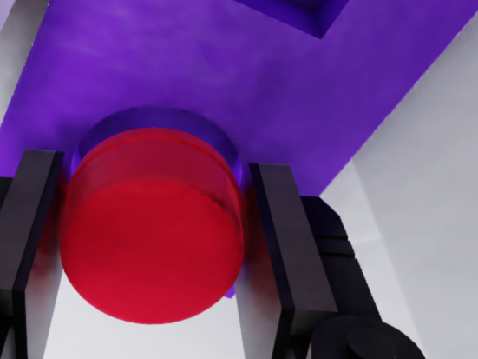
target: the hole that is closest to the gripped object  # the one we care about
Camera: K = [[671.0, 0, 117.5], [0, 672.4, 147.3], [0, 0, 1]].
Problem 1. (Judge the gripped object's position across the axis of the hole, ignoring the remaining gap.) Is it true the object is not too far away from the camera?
Yes
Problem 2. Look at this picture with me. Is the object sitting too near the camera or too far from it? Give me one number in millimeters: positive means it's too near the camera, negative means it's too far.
+4 mm
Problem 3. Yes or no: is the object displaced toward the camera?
Yes
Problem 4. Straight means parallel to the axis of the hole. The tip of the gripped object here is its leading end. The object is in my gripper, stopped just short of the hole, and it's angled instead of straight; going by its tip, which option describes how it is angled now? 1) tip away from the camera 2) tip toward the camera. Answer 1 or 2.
1
